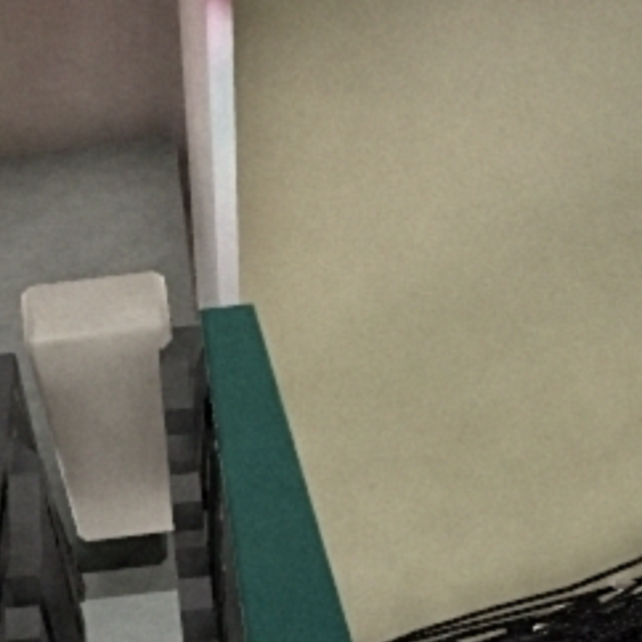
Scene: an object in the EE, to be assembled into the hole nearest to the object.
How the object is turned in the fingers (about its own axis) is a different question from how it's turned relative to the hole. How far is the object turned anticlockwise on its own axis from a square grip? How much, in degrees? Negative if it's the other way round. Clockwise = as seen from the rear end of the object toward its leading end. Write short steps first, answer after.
Across its leading end, its midline runs from [78, 519] to [186, 505]
Square in the fingers, that would run from [78, 518] to [187, 506]
So it's rolled about 1° anticlockwise
Final answer: 1
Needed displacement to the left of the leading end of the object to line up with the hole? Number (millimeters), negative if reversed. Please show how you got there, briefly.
Leading end at [132, 512], hole at [108, 540]
Gap along the axis ≈ 7.4 mm
Pushed straight in, it lands at [140, 551]
Its miss has a component of 29.1 px to the right
Scale that way ≈ 9.83 px/mm
Offset = 29.1 / 9.83 = 3.0 mm
Final answer: 3.0
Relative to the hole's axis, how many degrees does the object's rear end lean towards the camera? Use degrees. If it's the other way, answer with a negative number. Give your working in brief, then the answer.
If it were straight, the object would be seen about 33° from end-on
It's seen about 28° from end-on
Its rear end leans 33 - 28 = 5° nearer to the camera, so its leading end points further from the camera
Final answer: 5
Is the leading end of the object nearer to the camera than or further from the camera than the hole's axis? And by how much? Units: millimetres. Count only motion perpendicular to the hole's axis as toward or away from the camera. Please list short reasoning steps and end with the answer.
Leading end at [132, 512], hole at [108, 540]
Gap along the axis ≈ 7.4 mm
Pushed straight in, it lands at [140, 551]
Its miss has a component of 17.9 px nearer to the camera
Scale that way ≈ 8.36 px/mm
Offset = 17.9 / 8.36 = 2.1 mm
Final answer: 2.1 mm nearer
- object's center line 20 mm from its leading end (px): [111, 397]
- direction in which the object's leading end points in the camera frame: [0.05, 0.45, 0.89]
